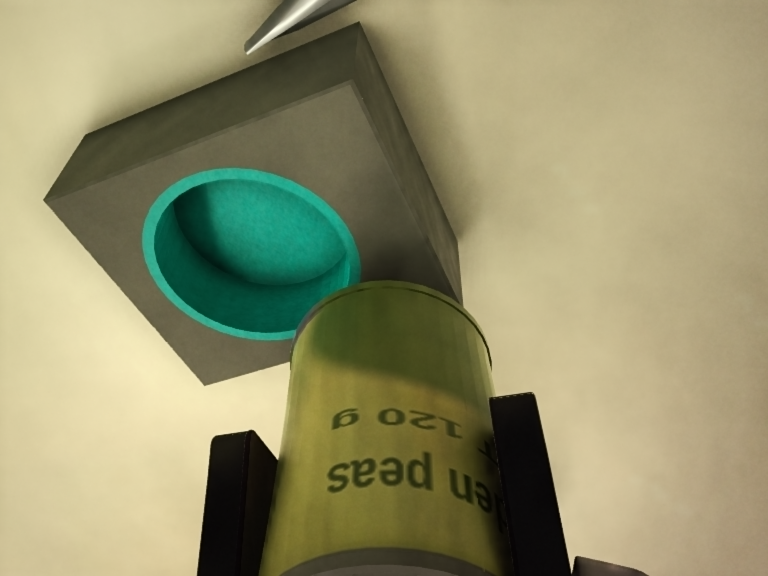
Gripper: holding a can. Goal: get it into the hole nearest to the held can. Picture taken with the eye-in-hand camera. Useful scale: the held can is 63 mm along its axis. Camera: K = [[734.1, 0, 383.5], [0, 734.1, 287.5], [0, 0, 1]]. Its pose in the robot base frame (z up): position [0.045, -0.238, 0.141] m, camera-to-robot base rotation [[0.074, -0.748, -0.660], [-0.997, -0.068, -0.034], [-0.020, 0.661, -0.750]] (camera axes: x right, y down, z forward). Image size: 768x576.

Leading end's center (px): (390, 364)
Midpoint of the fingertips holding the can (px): (381, 430)
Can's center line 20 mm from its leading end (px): (389, 434)
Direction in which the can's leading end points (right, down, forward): [0.02, -0.57, 0.82]
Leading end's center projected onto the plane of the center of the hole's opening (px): (391, 300)

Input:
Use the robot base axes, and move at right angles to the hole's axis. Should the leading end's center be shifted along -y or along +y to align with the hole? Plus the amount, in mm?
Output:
+y, 31.6 mm

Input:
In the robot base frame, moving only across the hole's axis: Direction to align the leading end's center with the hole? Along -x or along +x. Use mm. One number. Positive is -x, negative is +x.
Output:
-8.7

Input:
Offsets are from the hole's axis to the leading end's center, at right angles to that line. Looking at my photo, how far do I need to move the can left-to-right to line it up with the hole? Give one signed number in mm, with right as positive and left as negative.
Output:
-32.2 mm

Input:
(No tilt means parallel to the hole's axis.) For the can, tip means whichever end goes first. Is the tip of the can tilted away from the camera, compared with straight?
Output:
Yes

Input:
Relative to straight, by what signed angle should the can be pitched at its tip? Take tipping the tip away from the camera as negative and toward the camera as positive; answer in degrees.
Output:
+6°

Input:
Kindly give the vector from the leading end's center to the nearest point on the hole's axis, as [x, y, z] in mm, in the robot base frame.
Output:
[8.7, 31.6, 0.0]

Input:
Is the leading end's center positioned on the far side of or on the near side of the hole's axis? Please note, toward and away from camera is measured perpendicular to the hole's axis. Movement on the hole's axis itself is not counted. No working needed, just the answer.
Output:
Far side

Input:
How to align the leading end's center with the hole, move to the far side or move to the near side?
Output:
Near side

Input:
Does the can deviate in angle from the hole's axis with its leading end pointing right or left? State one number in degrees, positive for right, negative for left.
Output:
1

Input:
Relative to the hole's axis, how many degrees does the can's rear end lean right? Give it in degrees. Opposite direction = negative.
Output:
-1

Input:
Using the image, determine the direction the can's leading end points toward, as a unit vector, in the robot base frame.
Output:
[-0.11, 0.00, -0.99]

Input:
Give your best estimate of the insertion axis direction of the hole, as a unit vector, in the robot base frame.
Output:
[0.00, 0.00, -1.00]
